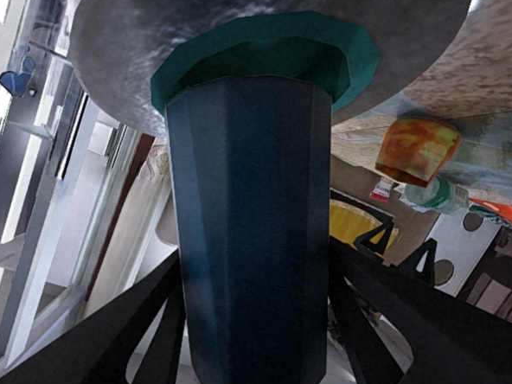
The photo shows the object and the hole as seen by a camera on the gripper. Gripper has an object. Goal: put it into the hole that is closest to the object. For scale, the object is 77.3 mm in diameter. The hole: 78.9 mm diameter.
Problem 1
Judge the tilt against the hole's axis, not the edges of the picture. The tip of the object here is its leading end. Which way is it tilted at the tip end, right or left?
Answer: right
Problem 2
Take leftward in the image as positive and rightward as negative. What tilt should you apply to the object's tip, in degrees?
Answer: 4°
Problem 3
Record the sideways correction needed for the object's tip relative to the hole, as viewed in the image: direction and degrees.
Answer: Left, 4°
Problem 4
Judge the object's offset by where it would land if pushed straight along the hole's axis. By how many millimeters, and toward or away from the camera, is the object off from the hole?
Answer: 5 mm away from the camera.
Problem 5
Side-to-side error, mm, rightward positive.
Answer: -7 mm
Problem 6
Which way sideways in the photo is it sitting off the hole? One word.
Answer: left
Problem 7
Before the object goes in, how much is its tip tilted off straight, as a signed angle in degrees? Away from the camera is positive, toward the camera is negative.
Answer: -3°
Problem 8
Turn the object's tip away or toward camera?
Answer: away
